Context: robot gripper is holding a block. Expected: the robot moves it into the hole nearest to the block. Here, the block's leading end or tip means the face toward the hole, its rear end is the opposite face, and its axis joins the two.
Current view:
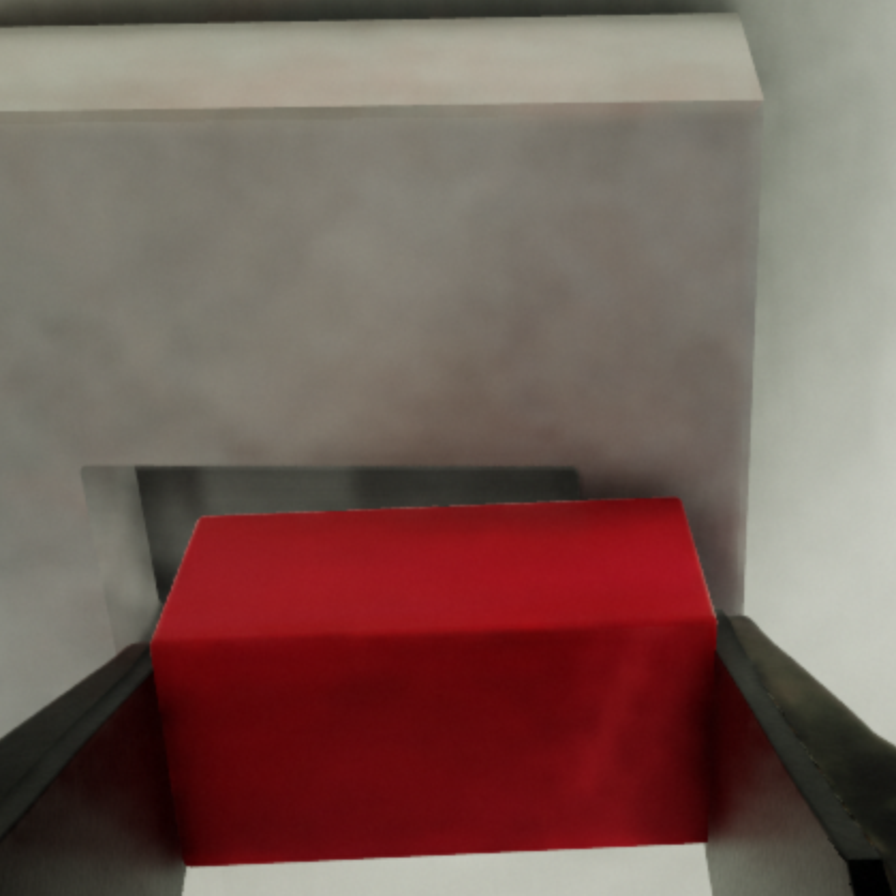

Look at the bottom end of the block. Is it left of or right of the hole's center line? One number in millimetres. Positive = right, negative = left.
+12

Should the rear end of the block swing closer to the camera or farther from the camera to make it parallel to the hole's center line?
Farther

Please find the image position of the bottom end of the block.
(446, 608)

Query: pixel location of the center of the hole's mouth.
(338, 577)

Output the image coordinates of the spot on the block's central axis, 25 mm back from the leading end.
(441, 746)

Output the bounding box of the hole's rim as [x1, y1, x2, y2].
[78, 465, 583, 684]

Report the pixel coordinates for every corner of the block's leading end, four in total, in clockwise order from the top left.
(197, 513), (681, 493), (678, 696), (224, 716)

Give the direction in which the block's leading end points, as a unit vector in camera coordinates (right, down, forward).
[-0.04, -0.40, 0.92]

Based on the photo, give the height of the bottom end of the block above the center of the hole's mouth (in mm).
4 mm

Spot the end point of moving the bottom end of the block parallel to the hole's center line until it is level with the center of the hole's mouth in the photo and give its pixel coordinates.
(450, 587)

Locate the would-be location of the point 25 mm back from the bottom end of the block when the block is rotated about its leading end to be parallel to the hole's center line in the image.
(415, 761)

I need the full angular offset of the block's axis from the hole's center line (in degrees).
7.0°
